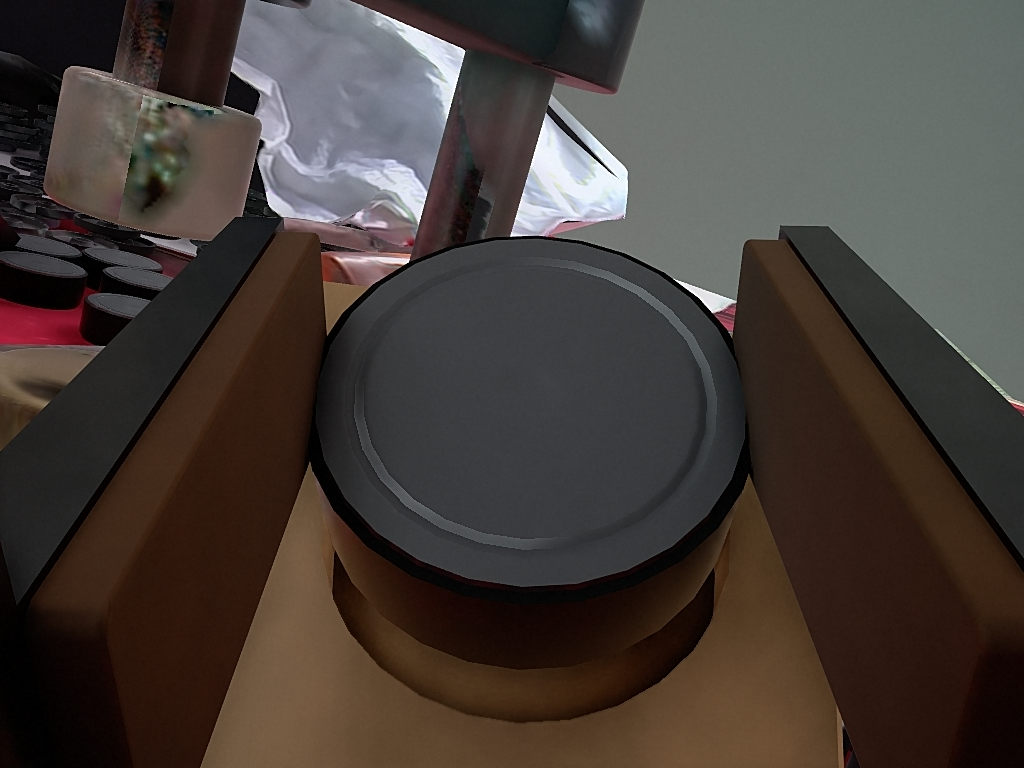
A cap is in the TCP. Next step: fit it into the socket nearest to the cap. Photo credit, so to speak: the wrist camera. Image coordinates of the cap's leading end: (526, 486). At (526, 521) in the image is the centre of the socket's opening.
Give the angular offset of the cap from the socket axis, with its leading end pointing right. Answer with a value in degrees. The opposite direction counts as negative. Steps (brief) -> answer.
Leading end at (526, 486)
10 mm back along its center line: (529, 420)
If it were straight, that would be at (530, 419)
The difference has a component of 0.8 px left
At about 12.55 px/mm, that's 0.8 / 12.55 = 0.1 mm
Its tail end leans asin(0.1 / 10) = 1° that way, so its leading end points right
Final answer: 1

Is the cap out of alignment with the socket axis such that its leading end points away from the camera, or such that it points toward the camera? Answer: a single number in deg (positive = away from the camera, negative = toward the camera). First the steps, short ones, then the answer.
If it were straight, the cap would be seen about 33° from end-on
It's seen about 32° from end-on
Its tail end leans 33 - 32 = 1° toward the camera, so its leading end points away from the camera
Final answer: 1

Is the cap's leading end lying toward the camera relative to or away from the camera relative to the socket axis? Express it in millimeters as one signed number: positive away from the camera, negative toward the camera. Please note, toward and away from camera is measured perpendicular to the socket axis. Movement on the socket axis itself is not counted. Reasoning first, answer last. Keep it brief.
Leading end at (526, 486), socket at (526, 521)
Gap along the axis ≈ 8.7 mm
Pushed straight in, it lands at (524, 536)
Its miss has a component of 15.2 px toward the camera
Scale that way ≈ 9.23 px/mm
Offset = 15.2 / 9.23 = 1.6 mm
Final answer: -1.6

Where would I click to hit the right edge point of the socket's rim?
(730, 533)

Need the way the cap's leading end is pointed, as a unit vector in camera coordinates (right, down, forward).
[-0.01, 0.60, 0.80]

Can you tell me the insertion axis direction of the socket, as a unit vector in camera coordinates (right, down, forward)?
[-0.02, 0.62, 0.79]

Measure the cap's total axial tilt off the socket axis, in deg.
1 degree
